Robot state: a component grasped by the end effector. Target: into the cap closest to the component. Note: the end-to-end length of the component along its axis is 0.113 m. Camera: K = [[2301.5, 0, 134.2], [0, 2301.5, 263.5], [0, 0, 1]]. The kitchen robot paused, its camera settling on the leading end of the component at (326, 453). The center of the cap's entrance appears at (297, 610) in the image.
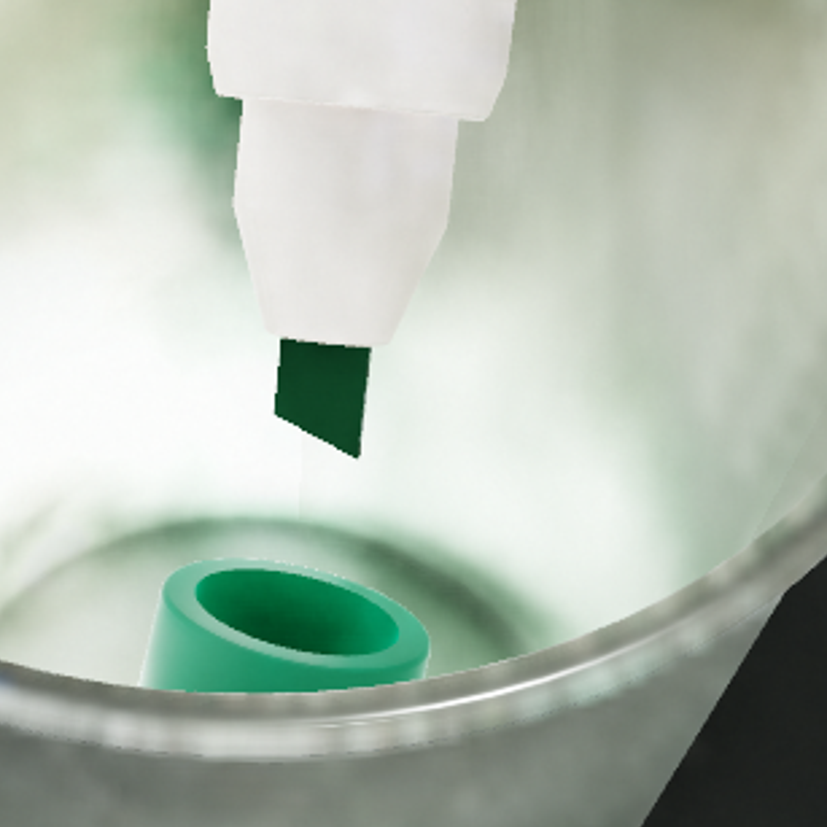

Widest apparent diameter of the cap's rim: 208 px
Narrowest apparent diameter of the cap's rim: 74 px
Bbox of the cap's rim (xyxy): [194, 568, 397, 655]
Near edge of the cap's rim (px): (288, 649)
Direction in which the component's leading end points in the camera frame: [-0.10, 0.99, 0.06]
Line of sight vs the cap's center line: 69 deg
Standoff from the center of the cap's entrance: 11.4 mm
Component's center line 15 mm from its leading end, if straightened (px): (382, 198)
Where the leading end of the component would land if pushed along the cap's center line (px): (285, 638)
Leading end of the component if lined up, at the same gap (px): (336, 431)
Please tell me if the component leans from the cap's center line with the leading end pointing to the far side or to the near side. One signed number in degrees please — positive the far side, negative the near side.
-9
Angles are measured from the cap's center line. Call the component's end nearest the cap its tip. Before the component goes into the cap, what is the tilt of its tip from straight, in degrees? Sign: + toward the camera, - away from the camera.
+9°
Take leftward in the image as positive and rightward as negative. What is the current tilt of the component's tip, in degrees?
-7°
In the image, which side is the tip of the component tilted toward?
Right
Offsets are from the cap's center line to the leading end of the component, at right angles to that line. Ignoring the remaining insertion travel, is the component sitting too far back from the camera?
No.
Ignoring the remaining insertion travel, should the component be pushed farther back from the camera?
Yes.
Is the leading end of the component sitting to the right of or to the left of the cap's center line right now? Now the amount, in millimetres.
0.3 mm left
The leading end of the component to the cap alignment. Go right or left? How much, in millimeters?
0.3 mm right
